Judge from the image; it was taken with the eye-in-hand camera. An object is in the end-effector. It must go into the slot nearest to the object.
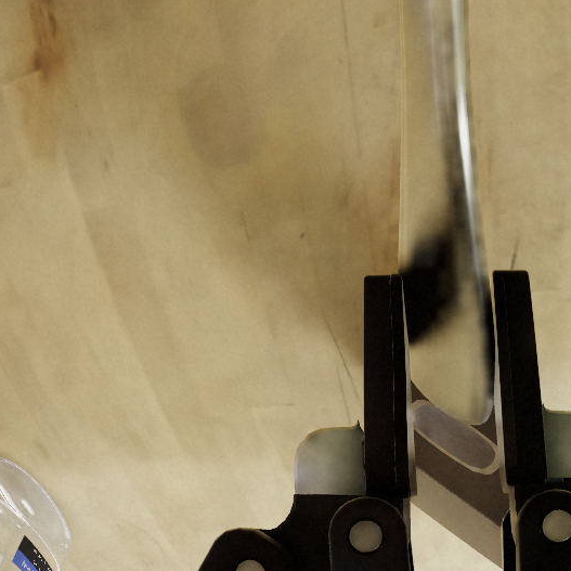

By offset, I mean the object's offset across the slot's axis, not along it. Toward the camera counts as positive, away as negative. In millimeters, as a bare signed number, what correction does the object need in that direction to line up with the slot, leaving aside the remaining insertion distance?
-5.8
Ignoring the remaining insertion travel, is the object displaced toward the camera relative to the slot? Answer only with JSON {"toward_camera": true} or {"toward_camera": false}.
{"toward_camera": true}
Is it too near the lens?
Yes
